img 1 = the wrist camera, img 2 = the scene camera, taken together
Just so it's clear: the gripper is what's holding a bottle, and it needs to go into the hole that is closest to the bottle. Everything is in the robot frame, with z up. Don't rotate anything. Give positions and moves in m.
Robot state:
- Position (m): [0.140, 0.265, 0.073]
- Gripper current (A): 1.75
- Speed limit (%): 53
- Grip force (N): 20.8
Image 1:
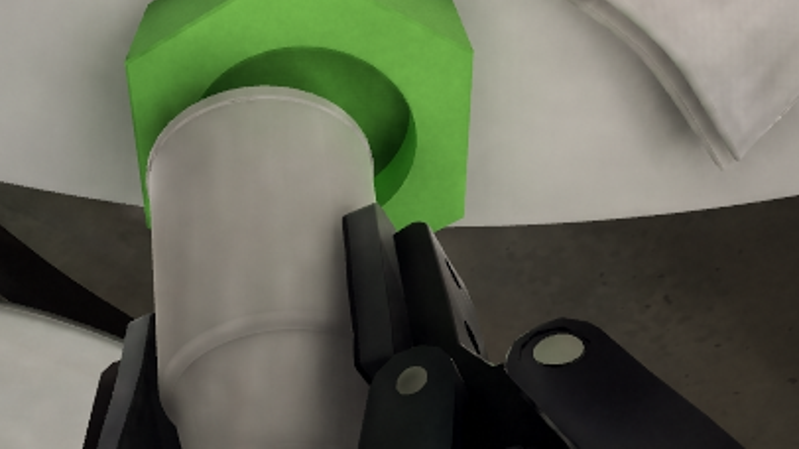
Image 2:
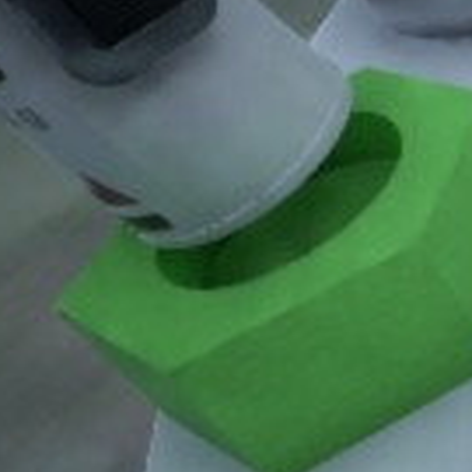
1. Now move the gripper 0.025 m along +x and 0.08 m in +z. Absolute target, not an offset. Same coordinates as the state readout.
[0.165, 0.265, 0.153]
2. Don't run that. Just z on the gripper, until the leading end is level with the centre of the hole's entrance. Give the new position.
[0.140, 0.265, 0.067]
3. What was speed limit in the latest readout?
53%
